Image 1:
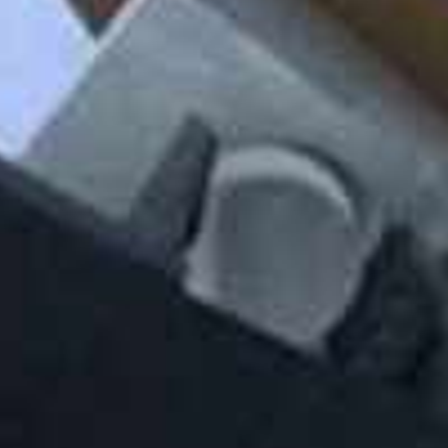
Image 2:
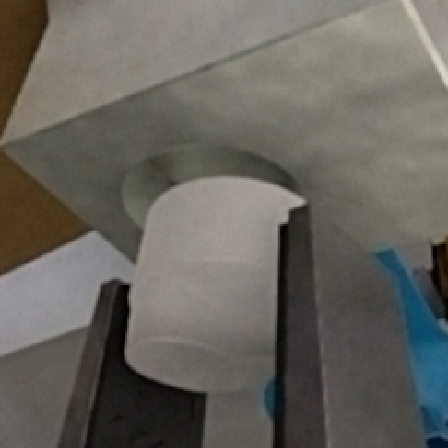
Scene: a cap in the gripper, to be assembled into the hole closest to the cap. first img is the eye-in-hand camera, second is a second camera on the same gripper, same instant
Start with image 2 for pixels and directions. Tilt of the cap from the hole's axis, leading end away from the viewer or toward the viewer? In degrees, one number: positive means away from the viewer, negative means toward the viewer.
+1
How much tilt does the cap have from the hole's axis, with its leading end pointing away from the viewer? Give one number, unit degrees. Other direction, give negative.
+1
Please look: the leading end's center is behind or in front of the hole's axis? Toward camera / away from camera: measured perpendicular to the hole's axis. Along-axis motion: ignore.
In front
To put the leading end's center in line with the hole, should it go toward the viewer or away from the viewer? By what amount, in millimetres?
Away, 3 mm
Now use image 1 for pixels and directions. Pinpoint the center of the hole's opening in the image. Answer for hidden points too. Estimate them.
[286, 233]
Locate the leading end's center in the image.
[264, 231]
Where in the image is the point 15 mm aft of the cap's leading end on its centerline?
[263, 263]
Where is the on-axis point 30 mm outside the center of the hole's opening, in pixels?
[290, 299]
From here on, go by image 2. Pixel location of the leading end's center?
[234, 233]
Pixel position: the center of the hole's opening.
[213, 205]
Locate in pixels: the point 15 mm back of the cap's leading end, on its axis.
[228, 310]
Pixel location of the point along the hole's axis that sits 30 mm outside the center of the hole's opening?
[194, 359]
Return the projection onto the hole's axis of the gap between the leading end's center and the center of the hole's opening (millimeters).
8 mm
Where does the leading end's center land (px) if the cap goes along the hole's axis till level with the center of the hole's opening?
[238, 199]
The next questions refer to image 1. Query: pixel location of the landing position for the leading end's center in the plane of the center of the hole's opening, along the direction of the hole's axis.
[265, 216]
